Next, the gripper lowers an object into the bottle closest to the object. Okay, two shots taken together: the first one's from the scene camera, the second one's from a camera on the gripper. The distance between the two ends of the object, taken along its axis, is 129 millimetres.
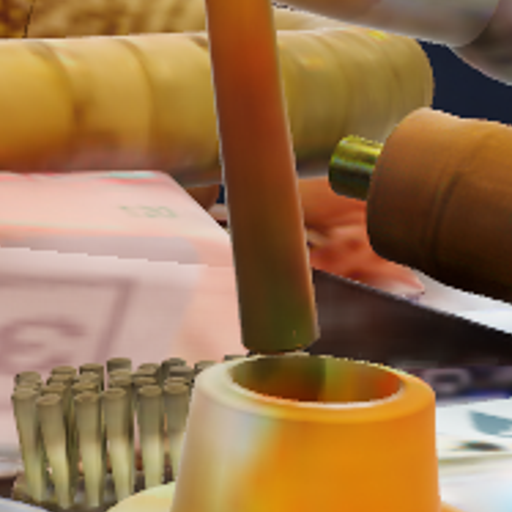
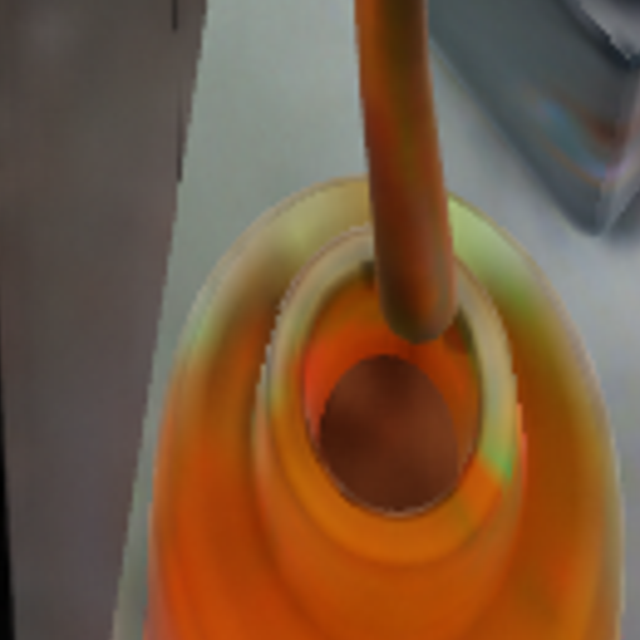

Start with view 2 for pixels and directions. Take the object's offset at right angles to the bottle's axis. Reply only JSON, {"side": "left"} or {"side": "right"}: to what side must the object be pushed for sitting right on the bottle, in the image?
{"side": "left"}
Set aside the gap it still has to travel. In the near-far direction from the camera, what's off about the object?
It's too far from the camera.
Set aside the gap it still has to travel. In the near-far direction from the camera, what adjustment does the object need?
Move it nearer the camera.
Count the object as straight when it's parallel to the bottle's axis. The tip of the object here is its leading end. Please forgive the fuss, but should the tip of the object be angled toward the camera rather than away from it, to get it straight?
No
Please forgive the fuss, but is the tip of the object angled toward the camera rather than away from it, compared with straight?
Yes
